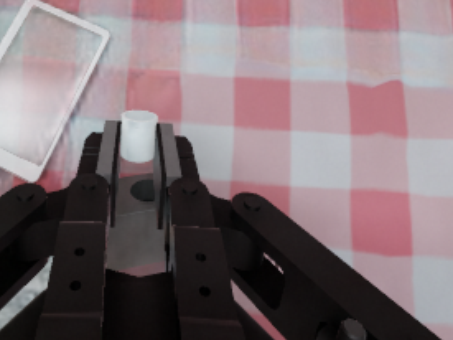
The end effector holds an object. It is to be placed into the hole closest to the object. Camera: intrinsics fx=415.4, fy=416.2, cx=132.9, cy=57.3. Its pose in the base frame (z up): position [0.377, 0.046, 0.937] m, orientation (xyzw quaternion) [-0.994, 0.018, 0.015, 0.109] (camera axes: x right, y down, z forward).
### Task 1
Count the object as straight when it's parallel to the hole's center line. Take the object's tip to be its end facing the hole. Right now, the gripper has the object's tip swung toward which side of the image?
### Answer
Left
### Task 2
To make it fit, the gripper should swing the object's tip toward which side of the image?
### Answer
Right
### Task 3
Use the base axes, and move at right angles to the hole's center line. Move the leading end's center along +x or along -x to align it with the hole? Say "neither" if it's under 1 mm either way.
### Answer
+x
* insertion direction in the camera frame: [0.05, 0.95, 0.32]
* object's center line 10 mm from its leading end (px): (138, 133)
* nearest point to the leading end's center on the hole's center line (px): (146, 152)
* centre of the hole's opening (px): (148, 189)
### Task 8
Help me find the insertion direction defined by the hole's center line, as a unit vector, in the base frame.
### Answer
[0.00, -0.86, -0.51]
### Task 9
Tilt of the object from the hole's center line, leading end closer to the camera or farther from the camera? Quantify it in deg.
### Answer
7.8° closer
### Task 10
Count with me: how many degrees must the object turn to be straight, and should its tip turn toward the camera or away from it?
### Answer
7.8 degrees, away from the camera.
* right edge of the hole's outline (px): (166, 189)
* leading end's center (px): (137, 156)
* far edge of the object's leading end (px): (137, 149)
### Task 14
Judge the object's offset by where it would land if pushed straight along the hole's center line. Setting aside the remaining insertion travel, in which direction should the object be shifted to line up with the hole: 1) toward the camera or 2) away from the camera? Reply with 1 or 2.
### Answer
2
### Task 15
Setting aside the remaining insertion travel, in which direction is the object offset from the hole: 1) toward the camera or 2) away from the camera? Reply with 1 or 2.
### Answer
1
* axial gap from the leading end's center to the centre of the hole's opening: 18.3 mm
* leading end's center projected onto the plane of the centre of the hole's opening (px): (139, 193)
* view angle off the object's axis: 66.1°
